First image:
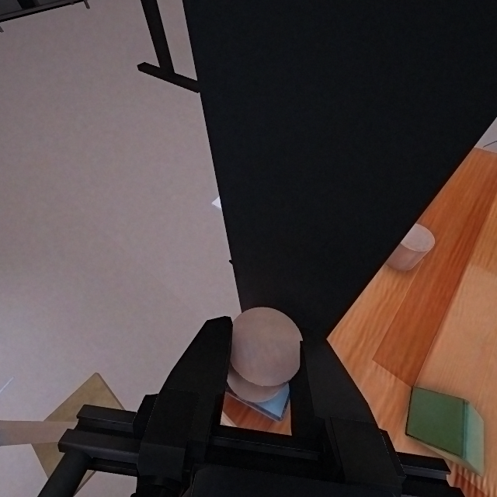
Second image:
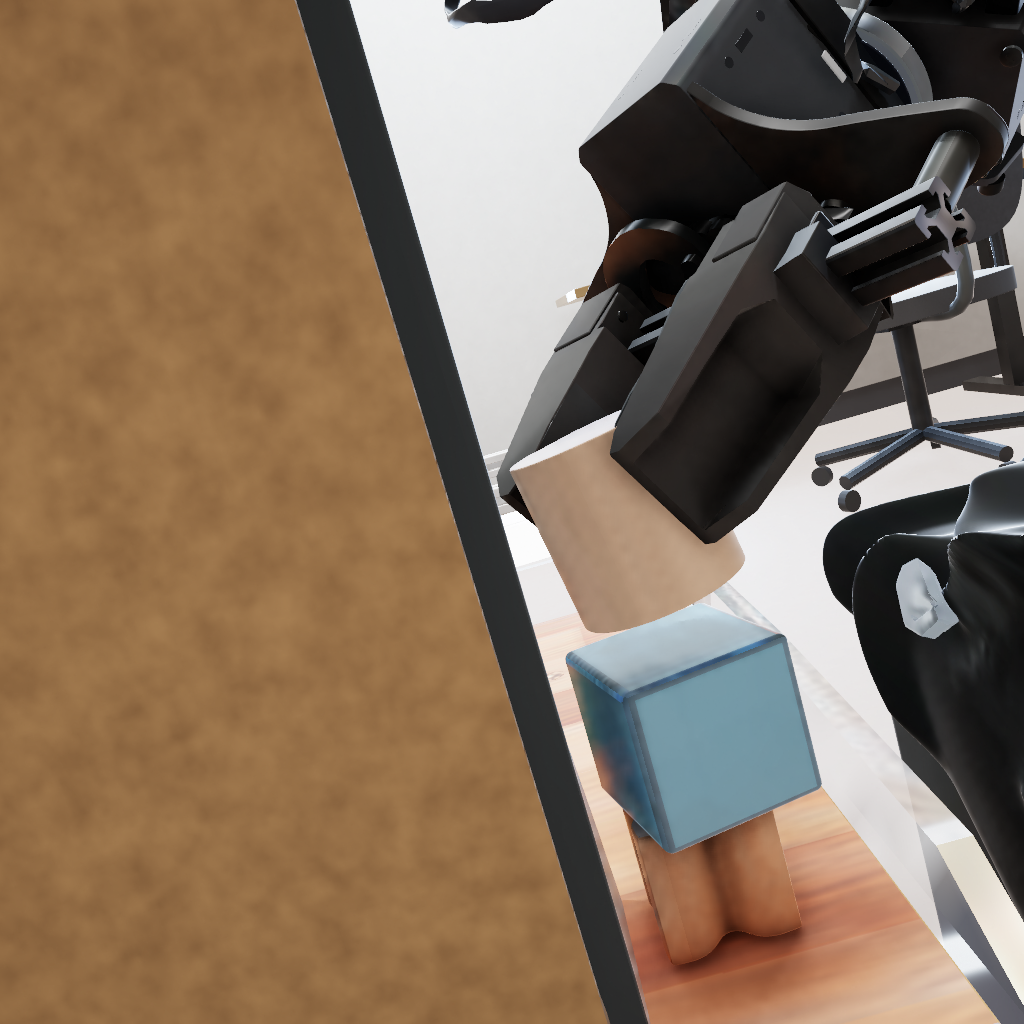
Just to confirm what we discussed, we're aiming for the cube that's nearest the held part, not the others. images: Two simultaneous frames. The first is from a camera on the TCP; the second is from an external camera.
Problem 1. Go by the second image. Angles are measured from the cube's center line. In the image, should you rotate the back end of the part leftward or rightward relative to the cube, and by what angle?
Rightward, 9.9°
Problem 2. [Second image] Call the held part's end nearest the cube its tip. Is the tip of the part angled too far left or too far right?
Too far right
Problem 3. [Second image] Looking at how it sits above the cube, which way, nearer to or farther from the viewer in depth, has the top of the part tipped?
Away from the viewer
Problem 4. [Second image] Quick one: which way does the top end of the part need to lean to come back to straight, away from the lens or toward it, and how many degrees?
Toward the lens, 1.5°
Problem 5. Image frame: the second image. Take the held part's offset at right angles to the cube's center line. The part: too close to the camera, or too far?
Too close
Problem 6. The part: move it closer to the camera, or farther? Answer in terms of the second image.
Farther
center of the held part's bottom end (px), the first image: [255, 365]
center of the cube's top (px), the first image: [264, 373]
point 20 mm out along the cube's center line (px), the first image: [264, 365]
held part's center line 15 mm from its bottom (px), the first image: [260, 355]
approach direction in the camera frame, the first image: [0.04, 0.57, 0.82]
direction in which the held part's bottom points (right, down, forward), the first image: [-0.10, 0.65, 0.76]
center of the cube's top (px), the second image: [667, 643]
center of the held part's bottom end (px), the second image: [664, 591]
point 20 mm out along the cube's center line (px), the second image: [638, 534]
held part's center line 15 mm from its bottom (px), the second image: [626, 511]
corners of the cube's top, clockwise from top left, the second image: [560, 652], [703, 599], [789, 631], [623, 697]
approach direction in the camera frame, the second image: [0.27, 0.95, 0.17]
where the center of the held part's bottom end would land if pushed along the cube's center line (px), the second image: [679, 647]
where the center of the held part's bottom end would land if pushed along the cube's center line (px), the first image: [256, 369]
